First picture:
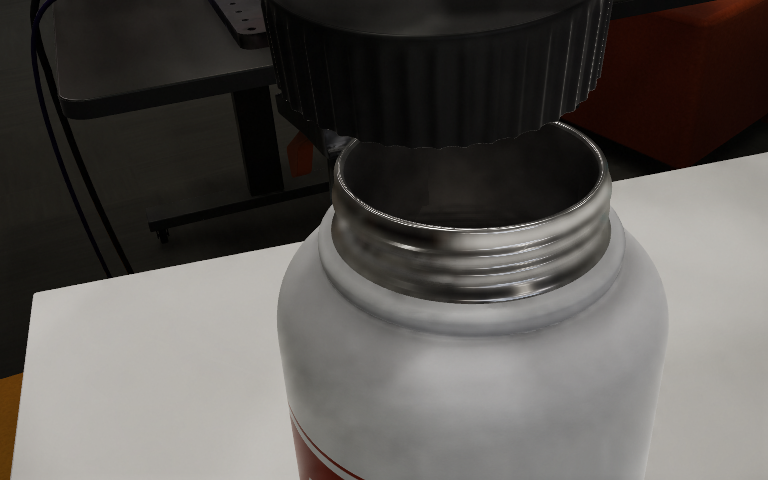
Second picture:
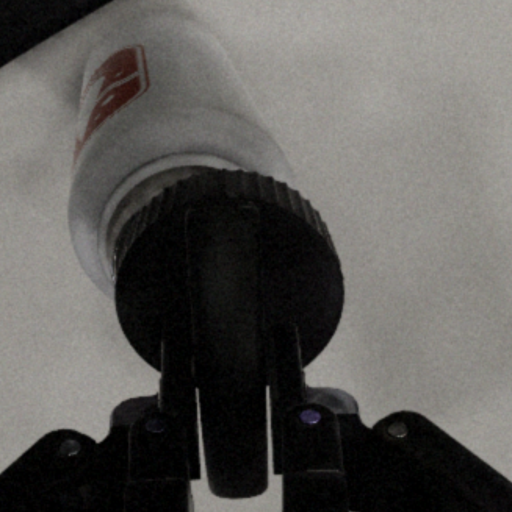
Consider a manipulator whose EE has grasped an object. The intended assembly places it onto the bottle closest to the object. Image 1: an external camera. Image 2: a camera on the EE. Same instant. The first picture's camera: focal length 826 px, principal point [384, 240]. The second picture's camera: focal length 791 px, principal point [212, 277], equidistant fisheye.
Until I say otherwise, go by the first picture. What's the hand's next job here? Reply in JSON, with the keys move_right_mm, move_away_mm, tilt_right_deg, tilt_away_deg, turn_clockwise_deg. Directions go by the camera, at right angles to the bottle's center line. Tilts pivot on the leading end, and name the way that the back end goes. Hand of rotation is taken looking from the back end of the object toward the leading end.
{"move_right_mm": 6.8, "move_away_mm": -10.7, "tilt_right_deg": 0, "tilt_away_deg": 7, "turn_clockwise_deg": 0}
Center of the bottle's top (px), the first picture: [469, 159]
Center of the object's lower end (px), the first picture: [436, 61]
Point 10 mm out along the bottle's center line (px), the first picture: [469, 115]
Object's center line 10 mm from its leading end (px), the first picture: [435, 16]
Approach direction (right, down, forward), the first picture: [0.05, 0.84, 0.54]
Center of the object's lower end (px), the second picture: [228, 265]
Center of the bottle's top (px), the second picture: [194, 264]
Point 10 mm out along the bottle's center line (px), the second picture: [197, 278]
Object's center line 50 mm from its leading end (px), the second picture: [231, 359]
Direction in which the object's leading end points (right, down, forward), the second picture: [0.00, -0.51, 0.86]
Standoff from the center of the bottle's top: 18 mm
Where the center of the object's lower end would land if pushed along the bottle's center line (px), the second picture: [221, 240]
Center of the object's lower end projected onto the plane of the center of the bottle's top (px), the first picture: [437, 137]
